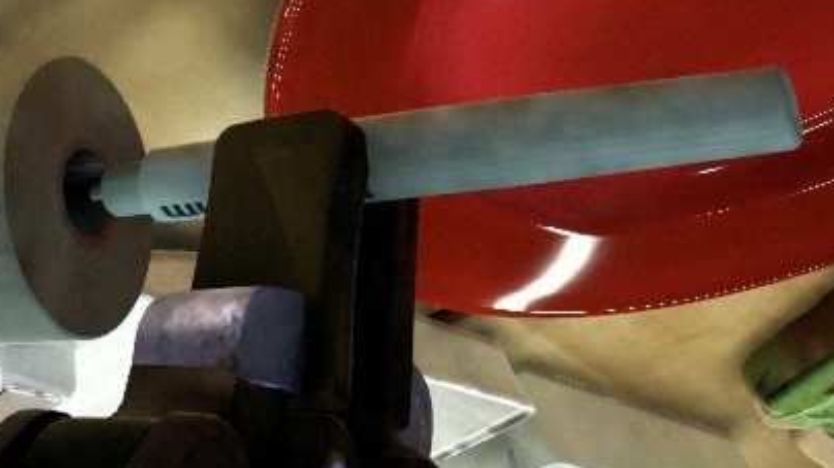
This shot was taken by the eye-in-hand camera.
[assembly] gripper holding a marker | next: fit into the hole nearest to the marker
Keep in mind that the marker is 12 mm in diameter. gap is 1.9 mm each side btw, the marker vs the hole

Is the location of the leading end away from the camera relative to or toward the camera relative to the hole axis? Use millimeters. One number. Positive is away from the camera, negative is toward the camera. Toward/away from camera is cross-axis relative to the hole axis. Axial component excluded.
-1.0
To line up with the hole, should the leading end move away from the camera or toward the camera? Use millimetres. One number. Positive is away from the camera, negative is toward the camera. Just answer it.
+1.0
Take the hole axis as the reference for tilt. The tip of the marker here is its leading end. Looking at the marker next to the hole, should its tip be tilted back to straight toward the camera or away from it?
Its tip should be tilted back toward the camera.
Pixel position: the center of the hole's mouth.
[87, 192]
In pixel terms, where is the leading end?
[90, 193]
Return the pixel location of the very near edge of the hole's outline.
[63, 195]
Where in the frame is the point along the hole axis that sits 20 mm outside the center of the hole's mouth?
[189, 178]
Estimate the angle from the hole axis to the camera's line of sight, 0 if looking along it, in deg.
58°
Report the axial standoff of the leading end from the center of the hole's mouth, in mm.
1.2 mm
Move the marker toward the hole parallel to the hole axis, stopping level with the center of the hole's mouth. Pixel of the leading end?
[84, 194]
